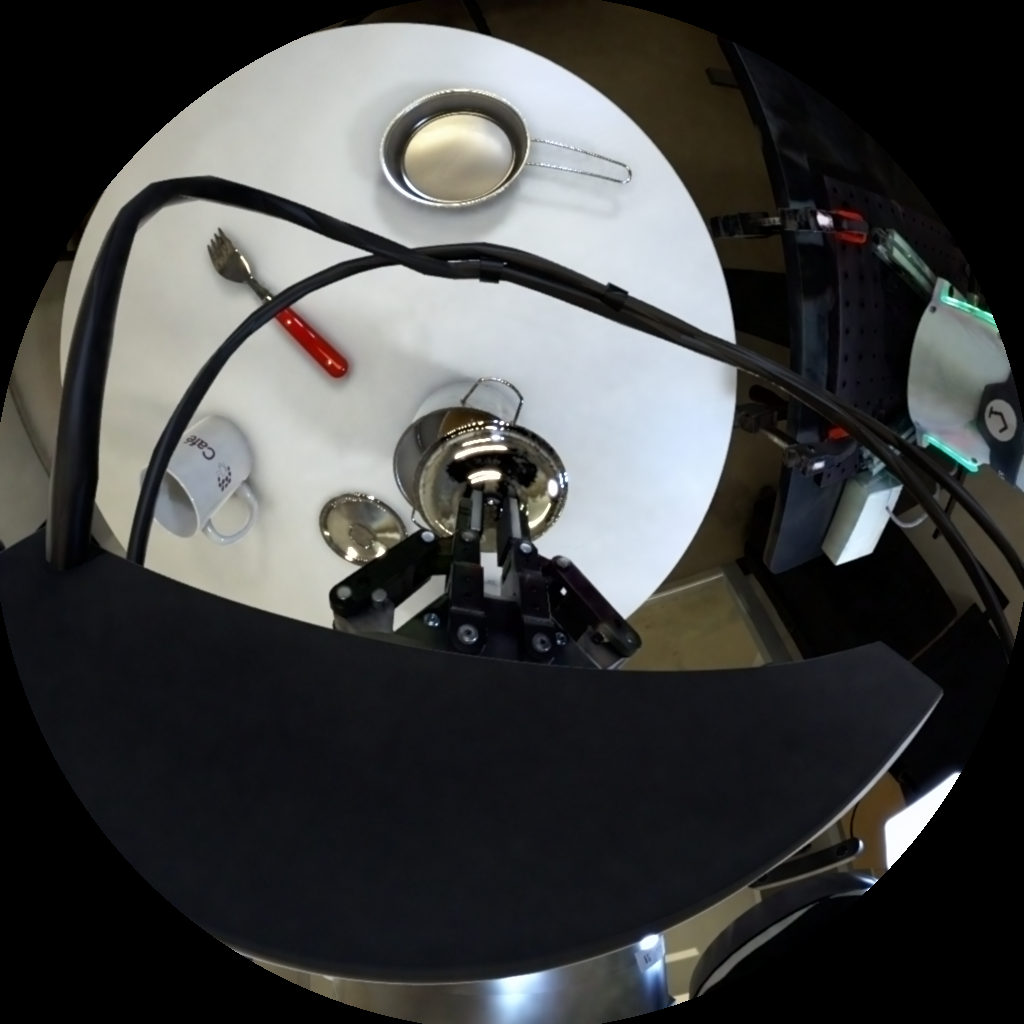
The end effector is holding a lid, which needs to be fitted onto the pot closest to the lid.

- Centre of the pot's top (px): (460, 472)

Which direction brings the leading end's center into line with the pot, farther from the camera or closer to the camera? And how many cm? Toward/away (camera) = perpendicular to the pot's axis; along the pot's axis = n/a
0.32 cm farther

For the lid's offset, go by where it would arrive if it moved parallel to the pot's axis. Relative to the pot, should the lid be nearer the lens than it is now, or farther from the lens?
Farther

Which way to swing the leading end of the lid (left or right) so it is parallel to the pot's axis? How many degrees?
0°
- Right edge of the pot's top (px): (529, 478)
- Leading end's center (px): (490, 494)
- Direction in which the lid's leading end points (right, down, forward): [-0.05, -0.58, 0.81]
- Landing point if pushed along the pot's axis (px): (490, 470)
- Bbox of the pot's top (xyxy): [392, 406, 530, 526]
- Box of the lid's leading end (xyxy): [413, 420, 567, 552]
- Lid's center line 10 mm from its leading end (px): (490, 503)
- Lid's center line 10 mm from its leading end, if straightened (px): (490, 503)
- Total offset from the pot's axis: 2.05 cm
